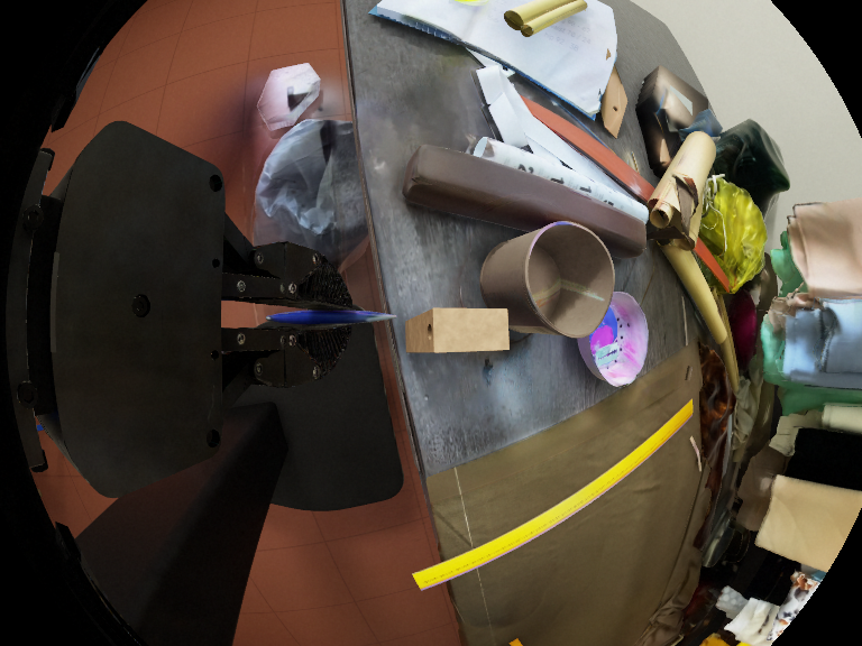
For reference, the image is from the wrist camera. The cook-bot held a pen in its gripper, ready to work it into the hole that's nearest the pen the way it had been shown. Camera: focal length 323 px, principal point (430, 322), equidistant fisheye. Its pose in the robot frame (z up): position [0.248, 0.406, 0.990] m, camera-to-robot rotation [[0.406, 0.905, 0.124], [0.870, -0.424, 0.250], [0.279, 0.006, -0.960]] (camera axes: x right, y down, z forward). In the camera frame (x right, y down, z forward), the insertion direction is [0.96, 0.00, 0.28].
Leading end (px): (397, 316)
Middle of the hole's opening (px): (429, 331)
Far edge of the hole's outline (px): (427, 331)
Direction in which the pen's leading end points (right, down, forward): [0.98, -0.01, 0.19]
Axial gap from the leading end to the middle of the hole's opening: 21.3 mm
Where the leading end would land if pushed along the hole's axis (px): (429, 316)

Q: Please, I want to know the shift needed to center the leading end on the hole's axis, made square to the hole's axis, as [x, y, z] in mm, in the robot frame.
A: [8.9, -4.1, 1.5]

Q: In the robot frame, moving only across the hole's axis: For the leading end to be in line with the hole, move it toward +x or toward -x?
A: +x

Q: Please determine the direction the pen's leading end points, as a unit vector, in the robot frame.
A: [0.41, 0.91, 0.09]

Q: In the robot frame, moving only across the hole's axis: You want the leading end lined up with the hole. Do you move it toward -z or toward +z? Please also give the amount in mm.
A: Hard to tell from this view: somewhere between 2.0 mm -z and 9.0 mm +z. I'd look again from closer, or from another side.

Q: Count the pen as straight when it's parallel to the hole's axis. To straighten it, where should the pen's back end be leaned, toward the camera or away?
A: It should be leaned toward the camera.

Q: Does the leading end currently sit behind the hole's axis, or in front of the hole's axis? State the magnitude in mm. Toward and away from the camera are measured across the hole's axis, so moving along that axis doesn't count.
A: Unclear from this view: somewhere between 3.0 mm in front and 9.0 mm behind. A closer look or another angle would help.

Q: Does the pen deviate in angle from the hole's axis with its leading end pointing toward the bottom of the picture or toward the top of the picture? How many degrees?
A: 0°

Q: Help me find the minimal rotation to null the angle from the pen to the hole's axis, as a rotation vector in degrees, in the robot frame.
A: [-5, 2, 0]
